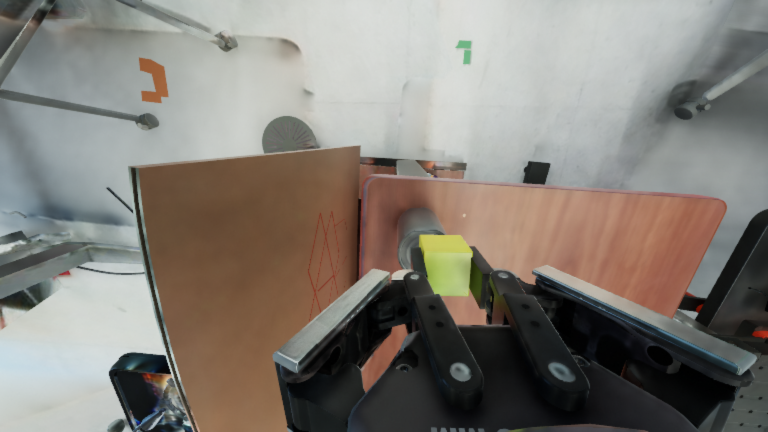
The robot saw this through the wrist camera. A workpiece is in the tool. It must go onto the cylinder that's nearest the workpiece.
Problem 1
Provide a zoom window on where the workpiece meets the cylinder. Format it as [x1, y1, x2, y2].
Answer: [370, 170, 500, 300]
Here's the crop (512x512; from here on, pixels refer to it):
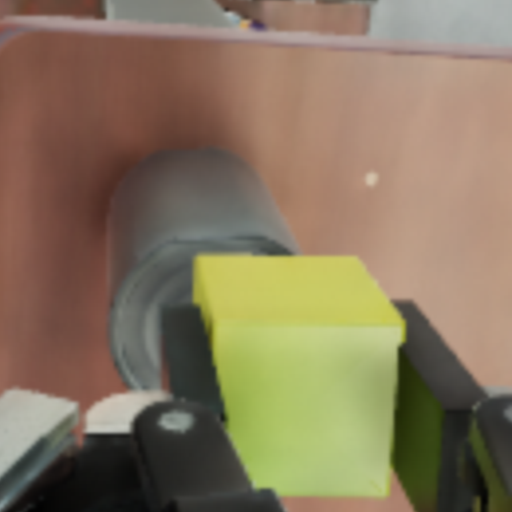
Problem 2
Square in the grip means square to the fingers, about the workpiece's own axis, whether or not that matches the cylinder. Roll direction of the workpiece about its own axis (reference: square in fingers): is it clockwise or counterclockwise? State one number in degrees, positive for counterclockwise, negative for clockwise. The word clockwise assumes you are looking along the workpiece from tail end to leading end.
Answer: -2
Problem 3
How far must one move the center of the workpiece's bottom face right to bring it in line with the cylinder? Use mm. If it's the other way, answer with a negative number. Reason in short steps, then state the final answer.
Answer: Leading end at (271, 332), cylinder at (217, 331)
Gap along the axis ≈ 13.6 mm
Pushed straight on, it lands at (259, 301)
Its miss has a component of 49.0 px right
Scale that way ≈ 5.17 px/mm
Offset = 49.0 / 5.17 = 9.5 mm
Answer: -9.5
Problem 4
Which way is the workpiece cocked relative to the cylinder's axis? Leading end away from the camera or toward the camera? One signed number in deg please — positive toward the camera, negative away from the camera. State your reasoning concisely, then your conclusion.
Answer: If it were straight, the workpiece would be seen about 28° from end-on
It's seen about 26° from end-on
Its tail end leans 28 - 26 = 2° toward the camera, so its leading end points away from the camera
Answer: -2
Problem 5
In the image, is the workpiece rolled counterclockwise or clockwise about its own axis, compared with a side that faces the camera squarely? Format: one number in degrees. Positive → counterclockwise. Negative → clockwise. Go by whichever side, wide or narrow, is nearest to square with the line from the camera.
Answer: -23
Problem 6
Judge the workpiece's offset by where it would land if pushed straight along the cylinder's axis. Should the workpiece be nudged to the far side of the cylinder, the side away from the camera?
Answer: Yes
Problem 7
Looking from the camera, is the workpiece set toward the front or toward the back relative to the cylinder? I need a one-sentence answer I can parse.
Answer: It is set toward the front.
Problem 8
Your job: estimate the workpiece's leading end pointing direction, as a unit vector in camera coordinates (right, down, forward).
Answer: [0.04, -0.27, 0.96]
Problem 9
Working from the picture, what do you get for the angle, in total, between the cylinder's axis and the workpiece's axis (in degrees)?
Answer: 2°
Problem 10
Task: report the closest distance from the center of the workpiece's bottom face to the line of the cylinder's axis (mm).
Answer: 10.3 mm
